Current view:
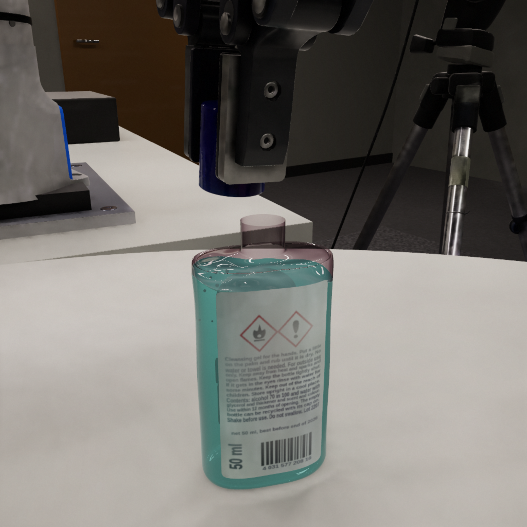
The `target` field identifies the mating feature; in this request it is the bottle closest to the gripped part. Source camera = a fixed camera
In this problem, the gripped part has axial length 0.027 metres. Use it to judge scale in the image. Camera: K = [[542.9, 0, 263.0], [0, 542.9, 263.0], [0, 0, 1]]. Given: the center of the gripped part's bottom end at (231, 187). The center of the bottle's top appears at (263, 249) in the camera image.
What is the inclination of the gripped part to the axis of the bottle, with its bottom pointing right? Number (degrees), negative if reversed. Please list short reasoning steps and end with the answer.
Bottom at (231, 187)
10 mm back along its center line: (233, 157)
If it were straight, that would be at (230, 157)
The difference has a component of 3.0 px right
At about 3.03 px/mm, that's 3.0 / 3.03 = 1.0 mm
Its upper end leans asin(1.0 / 10) = 6° that way, so its bottom points left
Answer: -6

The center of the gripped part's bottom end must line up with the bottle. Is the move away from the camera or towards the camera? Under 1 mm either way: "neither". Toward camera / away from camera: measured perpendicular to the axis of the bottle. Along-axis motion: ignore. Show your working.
Bottom at (231, 187), bottle at (263, 249)
Gap along the axis ≈ 20.3 mm
Pushed straight on, it lands at (233, 244)
Its miss has a component of 6.1 px away from the camera
Scale that way ≈ 0.91 px/mm
Offset = 6.1 / 0.91 = 6.7 mm
Answer: towards

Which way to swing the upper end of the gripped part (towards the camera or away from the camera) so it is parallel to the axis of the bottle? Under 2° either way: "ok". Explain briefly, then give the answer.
Bottom at (231, 187)
10 mm back along its center line: (233, 157)
If it were straight, that would be at (230, 157)
The difference has a component of 0.4 px towards the camera
At about 0.49 px/mm, that's 0.4 / 0.49 = 0.8 mm
Its upper end leans asin(0.8 / 10) = 5° that way, so its bottom points away from the camera
Answer: away

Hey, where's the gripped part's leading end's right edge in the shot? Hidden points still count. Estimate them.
(264, 189)

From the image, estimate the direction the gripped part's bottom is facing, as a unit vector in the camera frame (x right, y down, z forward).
[-0.10, 0.90, 0.42]
